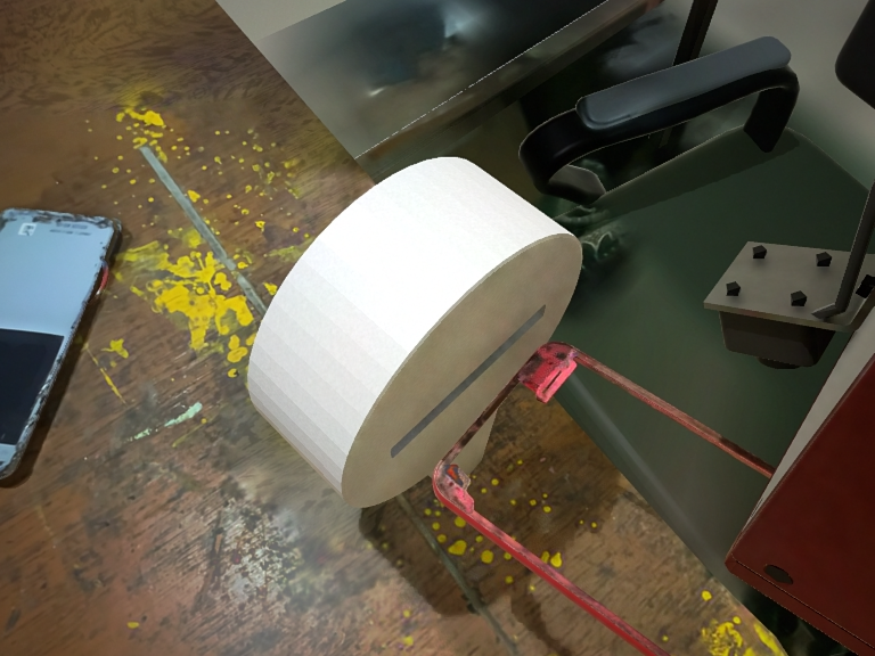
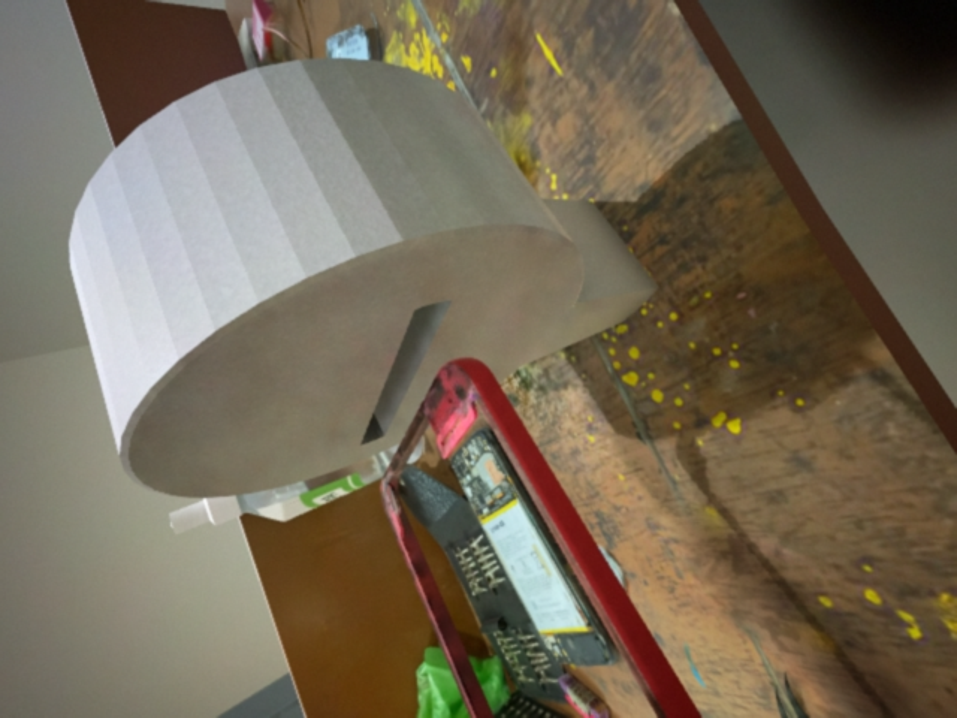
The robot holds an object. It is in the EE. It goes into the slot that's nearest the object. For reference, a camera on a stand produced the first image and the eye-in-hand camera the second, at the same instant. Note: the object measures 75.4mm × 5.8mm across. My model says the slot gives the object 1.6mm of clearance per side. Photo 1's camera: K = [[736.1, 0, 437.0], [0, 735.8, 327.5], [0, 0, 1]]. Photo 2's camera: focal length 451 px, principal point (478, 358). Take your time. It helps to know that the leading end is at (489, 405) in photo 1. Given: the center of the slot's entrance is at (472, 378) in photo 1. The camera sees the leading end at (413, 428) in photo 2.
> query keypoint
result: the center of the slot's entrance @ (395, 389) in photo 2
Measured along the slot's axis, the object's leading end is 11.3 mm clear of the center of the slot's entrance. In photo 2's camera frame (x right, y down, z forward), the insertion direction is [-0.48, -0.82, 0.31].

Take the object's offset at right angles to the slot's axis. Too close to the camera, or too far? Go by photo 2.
Too far.

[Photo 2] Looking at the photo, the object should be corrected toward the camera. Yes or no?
Yes

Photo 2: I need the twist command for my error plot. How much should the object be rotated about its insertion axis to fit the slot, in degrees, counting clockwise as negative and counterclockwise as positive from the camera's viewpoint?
5°

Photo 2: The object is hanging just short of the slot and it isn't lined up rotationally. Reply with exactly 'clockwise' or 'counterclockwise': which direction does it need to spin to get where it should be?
counterclockwise

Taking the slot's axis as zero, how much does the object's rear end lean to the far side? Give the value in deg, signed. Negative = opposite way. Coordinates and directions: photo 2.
-7
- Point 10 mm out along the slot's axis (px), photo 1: (493, 396)
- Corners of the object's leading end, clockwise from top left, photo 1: (544, 338), (542, 348), (429, 479), (429, 471)
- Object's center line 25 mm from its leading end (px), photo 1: (550, 446)
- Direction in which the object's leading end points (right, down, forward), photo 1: [-0.78, -0.50, 0.37]
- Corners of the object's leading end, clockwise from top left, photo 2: (443, 355), (465, 350), (393, 477), (377, 483)
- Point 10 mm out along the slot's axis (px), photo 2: (411, 421)
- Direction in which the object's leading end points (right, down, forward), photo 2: [-0.47, -0.77, 0.43]
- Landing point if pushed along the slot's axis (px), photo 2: (396, 393)
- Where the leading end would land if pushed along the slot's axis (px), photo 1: (465, 384)

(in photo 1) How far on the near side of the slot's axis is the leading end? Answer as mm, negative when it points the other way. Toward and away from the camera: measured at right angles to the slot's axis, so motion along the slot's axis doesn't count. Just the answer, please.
0.2

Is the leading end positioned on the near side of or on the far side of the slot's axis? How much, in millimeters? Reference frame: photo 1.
0.2 mm to the near side
